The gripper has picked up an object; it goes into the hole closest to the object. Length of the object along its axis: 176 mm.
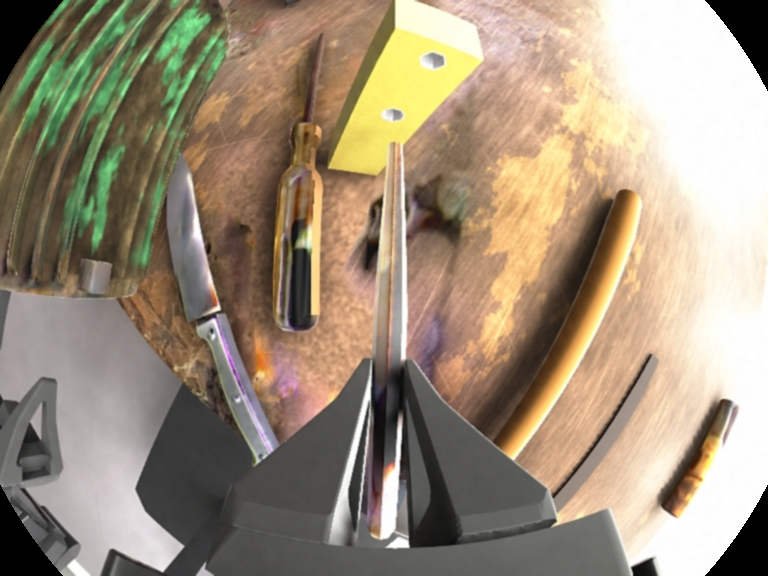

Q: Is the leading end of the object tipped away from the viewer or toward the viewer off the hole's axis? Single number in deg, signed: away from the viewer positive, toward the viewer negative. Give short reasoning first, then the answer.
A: If it were straight, the object would be seen about 59° from end-on
It's seen about 59° from end-on
Its back end leans 59 - 59 = 0°
Answer: 0

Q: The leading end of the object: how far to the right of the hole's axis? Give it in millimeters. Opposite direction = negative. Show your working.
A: Leading end at [395, 145], hole at [392, 115]
Gap along the axis ≈ 18.2 mm
Pushed straight in, it lands at [396, 112]
Its miss has a component of 3.3 px to the right
Scale that way ≈ 2.22 px/mm
Offset = 3.3 / 2.22 = 1.5 mm
Answer: 1.5

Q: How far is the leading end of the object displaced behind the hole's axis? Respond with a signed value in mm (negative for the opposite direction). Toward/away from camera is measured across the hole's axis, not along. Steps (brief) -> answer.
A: Leading end at [395, 145], hole at [392, 115]
Gap along the axis ≈ 18.2 mm
Pushed straight in, it lands at [396, 112]
Its miss has a component of 3.2 px toward the viewer
Scale that way ≈ 1.26 px/mm
Offset = 3.2 / 1.26 = 2.5 mm
Answer: -2.5

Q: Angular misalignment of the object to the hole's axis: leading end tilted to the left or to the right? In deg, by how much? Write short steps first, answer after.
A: Leading end at [395, 145]
50 mm back along its center line: [391, 260]
If it were straight, that would be at [392, 260]
The difference has a component of 0.7 px to the left
At about 2.63 px/mm, that's 0.7 / 2.63 = 0.3 mm
Its back end leans asin(0.3 / 50) = 0° that way
Answer: 0°
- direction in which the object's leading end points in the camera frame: [0.04, -1.00, 0.05]
